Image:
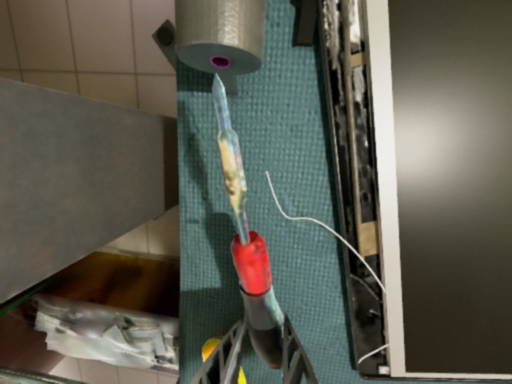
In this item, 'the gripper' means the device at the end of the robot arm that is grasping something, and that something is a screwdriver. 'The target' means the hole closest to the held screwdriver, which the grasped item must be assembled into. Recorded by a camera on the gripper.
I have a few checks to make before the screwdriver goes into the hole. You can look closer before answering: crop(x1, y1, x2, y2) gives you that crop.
crop(170, 50, 290, 170)
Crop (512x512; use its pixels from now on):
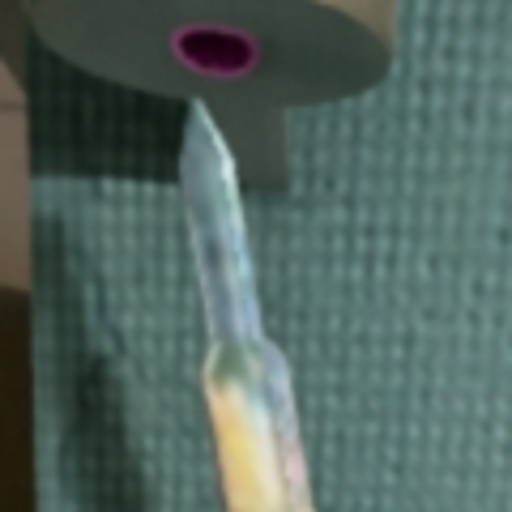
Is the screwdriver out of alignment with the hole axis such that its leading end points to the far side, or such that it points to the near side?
Near side
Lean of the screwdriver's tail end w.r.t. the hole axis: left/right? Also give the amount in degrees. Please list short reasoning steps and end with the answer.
Leading end at [192, 99]
30 mm back along its center line: [274, 443]
If it were straight, that would be at [190, 455]
The difference has a component of 85.2 px right
At about 10.57 px/mm, that's 85.2 / 10.57 = 8.1 mm
Its tail end leans asin(8.1 / 30) = 16° that way, so its leading end points left
=> 16 degrees right
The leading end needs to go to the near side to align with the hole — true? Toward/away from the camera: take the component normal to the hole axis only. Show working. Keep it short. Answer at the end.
Leading end at [192, 99], hole at [217, 52]
Gap along the axis ≈ 4.4 mm
Pushed straight in, it lands at [193, 41]
Its miss has a component of 8.0 px to the near side
Scale that way ≈ 4.28 px/mm
Offset = 8.0 / 4.28 = 1.9 mm
=> No
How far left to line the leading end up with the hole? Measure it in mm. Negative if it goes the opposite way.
-2.0
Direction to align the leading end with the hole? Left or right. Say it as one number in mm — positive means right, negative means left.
2.0
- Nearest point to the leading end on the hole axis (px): [216, 108]
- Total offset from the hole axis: 2.7 mm
